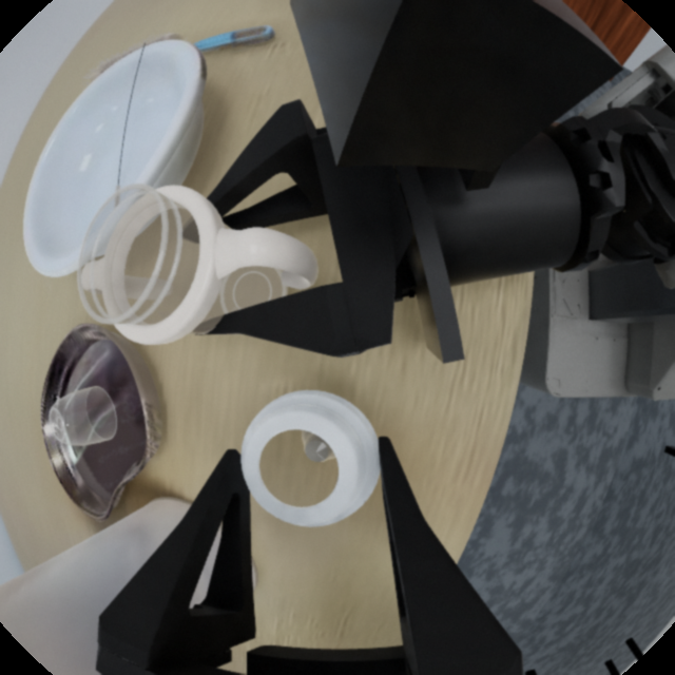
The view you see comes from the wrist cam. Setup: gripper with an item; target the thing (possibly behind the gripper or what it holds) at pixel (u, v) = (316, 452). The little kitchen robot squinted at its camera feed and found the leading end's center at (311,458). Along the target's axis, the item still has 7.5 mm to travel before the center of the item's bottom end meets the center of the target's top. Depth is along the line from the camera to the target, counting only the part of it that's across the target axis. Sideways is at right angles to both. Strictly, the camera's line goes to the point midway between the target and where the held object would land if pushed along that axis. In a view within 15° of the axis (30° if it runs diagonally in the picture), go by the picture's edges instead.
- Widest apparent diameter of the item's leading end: 135 px
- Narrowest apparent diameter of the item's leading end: 129 px
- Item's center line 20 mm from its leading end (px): (299,468)
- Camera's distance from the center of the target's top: 12.3 cm
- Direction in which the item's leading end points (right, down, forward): [0.10, 0.23, 0.97]
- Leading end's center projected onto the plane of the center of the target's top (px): (315,451)
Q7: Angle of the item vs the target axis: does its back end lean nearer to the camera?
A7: Yes
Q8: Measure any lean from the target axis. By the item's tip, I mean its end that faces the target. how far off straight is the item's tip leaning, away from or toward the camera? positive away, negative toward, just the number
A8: +14°
